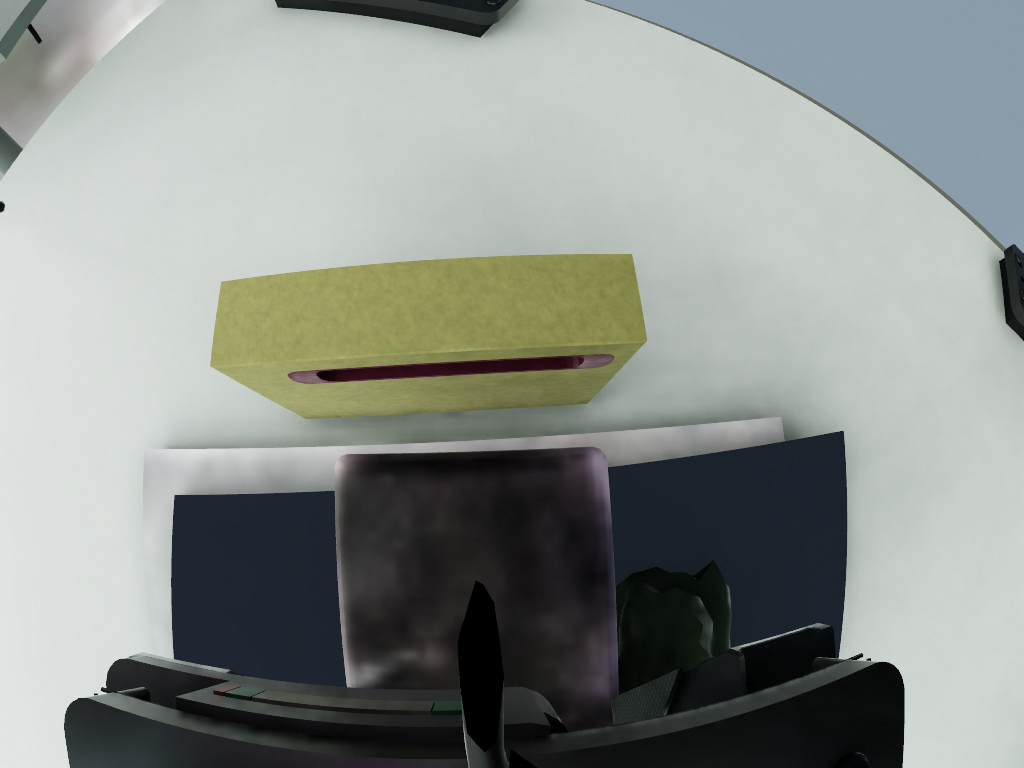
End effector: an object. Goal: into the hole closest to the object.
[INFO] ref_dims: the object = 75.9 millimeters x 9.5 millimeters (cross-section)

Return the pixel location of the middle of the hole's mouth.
[448, 369]

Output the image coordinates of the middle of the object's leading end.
[469, 451]

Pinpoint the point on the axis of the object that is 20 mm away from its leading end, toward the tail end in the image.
[472, 524]

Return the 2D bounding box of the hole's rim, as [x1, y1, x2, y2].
[311, 356, 587, 382]

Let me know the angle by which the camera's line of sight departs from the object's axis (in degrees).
83°

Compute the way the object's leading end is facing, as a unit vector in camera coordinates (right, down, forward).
[-0.05, -0.97, 0.25]

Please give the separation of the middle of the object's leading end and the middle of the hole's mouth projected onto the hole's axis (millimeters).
24 mm

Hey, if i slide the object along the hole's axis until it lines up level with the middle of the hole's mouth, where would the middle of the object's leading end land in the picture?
[465, 368]

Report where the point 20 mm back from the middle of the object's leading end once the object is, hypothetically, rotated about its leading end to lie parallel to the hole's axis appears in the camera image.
[474, 524]

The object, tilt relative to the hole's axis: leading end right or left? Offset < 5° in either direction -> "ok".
ok

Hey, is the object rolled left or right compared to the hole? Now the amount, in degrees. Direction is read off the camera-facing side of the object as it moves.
right, 2°

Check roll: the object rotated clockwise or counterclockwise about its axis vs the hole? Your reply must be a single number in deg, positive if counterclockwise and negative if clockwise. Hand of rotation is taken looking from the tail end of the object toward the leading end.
-2
